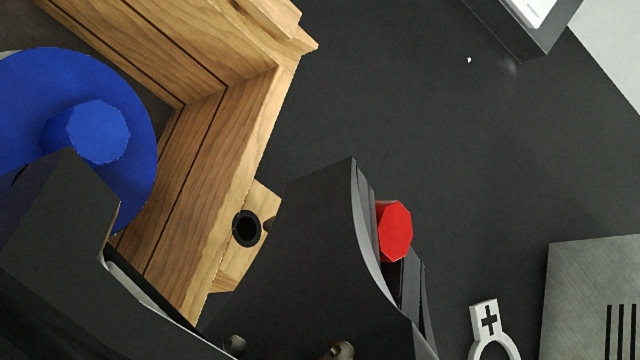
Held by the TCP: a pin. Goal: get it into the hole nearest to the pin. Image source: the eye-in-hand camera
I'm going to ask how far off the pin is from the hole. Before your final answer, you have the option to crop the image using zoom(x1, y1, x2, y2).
zoom(200, 180, 300, 280)
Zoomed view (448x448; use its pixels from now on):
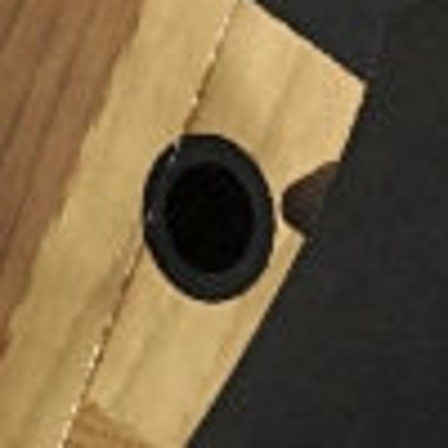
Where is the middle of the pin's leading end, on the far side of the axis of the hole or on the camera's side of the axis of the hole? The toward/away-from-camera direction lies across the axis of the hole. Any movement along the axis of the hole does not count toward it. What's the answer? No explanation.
far side
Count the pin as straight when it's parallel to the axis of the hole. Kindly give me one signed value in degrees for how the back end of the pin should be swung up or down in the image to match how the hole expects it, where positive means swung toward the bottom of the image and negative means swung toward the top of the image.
-8.7°
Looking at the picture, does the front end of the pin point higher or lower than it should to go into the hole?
higher
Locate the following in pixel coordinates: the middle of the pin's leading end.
(293, 204)
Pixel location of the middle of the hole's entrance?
(210, 217)
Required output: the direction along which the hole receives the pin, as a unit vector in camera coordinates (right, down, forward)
[-0.70, 0.16, 0.70]
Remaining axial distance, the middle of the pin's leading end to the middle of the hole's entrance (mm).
3.4 mm
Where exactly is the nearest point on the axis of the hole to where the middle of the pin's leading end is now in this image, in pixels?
(244, 211)
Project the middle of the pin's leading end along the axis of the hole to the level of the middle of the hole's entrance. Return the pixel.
(259, 211)
